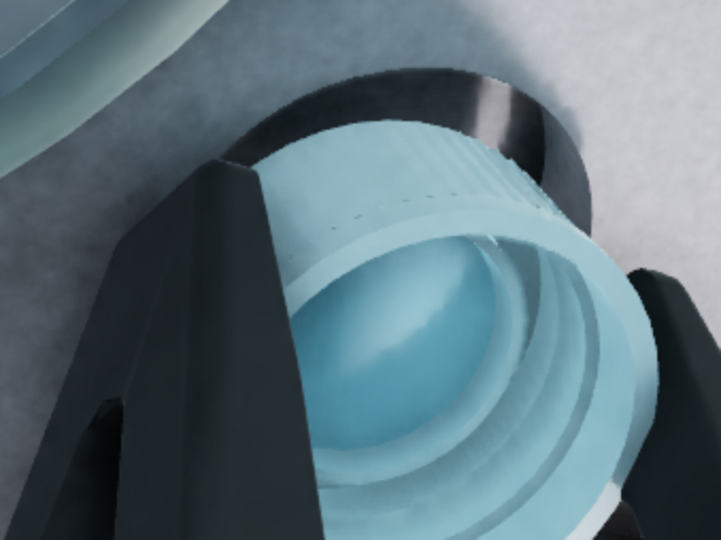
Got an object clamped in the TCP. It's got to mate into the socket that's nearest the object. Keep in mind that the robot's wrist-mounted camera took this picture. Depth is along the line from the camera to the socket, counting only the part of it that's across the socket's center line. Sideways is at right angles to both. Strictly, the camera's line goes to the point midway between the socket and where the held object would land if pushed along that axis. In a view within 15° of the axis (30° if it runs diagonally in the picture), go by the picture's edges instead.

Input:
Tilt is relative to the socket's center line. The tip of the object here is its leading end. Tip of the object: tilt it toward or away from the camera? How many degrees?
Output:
Toward, 6°

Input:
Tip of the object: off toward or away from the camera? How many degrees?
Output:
Away, 6°

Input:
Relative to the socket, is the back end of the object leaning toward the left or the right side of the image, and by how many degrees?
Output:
Toward the right side, 5 degrees

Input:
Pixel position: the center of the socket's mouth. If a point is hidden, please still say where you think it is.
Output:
x=383, y=262

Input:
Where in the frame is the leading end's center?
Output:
x=355, y=309

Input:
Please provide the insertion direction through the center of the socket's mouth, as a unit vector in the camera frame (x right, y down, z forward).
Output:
[-0.30, -0.44, 0.85]

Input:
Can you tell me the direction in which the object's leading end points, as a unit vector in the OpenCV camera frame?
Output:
[-0.34, -0.32, 0.88]

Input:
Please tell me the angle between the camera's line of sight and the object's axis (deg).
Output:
35°

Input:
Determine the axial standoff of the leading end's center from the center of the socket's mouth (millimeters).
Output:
3.2 mm

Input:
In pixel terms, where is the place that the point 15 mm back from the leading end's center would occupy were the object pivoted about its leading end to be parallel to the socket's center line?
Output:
x=421, y=449

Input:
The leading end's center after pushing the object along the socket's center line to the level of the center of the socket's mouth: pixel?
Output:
x=342, y=282
